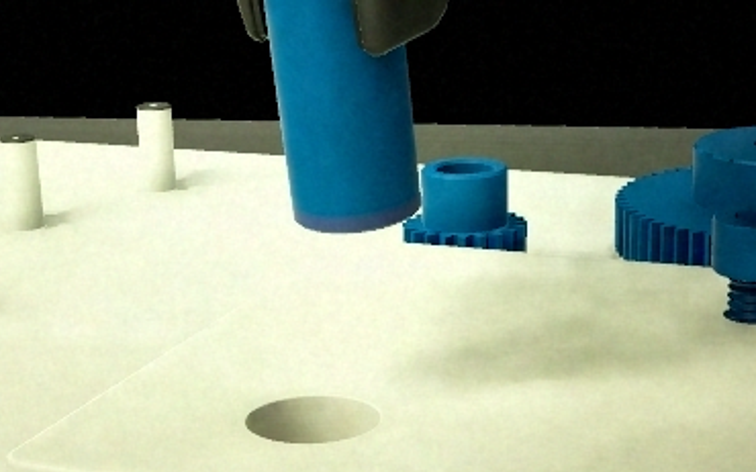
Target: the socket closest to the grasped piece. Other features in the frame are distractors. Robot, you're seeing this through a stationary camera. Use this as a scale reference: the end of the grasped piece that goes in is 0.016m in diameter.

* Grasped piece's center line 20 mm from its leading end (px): (338, 54)
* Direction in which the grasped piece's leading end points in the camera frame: [0.11, 0.90, 0.42]
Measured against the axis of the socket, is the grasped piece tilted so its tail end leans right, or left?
Left
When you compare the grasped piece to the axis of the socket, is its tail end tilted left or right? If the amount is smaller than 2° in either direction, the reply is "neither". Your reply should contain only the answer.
Left
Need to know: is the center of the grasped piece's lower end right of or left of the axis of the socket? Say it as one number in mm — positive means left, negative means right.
-7
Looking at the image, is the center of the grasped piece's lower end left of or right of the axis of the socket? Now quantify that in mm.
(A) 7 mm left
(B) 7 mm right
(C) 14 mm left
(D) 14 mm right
B
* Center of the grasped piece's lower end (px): (357, 213)
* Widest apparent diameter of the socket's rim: 134 px
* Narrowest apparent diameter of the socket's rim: 47 px
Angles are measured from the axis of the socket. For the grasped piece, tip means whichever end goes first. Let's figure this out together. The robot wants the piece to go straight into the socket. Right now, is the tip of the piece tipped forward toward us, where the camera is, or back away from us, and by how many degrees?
Back away from us, 4.5 degrees.
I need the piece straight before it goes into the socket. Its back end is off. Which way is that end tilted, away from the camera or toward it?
Toward the camera.
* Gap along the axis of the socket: 24 mm
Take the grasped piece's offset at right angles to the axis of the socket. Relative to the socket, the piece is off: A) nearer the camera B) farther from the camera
B
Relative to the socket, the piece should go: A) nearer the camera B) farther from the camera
A
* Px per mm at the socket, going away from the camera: 2.8
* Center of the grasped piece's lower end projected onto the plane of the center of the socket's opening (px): (364, 397)
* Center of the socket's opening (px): (313, 417)
